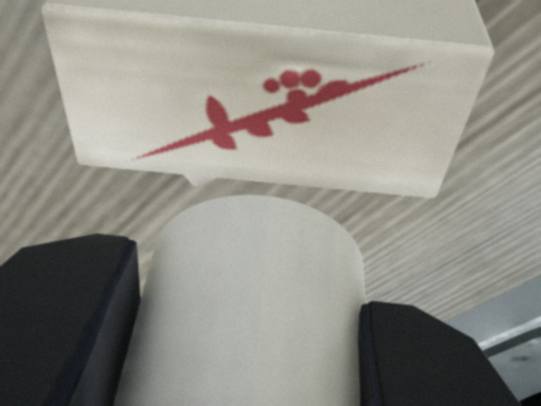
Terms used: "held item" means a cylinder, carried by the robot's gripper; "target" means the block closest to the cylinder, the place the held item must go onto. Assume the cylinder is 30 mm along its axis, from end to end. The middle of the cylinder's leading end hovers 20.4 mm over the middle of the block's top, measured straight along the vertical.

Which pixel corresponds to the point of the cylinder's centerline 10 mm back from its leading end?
(252, 329)
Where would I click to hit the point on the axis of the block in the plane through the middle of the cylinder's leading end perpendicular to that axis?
(249, 213)
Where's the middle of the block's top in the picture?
(261, 114)
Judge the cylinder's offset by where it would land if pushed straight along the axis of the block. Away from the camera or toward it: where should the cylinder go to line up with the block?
Toward it
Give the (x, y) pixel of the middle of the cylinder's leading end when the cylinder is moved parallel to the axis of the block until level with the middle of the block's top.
(268, 169)
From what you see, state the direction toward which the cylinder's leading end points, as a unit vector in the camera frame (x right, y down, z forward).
[0.06, -0.71, 0.70]
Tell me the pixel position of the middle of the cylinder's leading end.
(258, 267)
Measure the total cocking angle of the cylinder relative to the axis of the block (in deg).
0
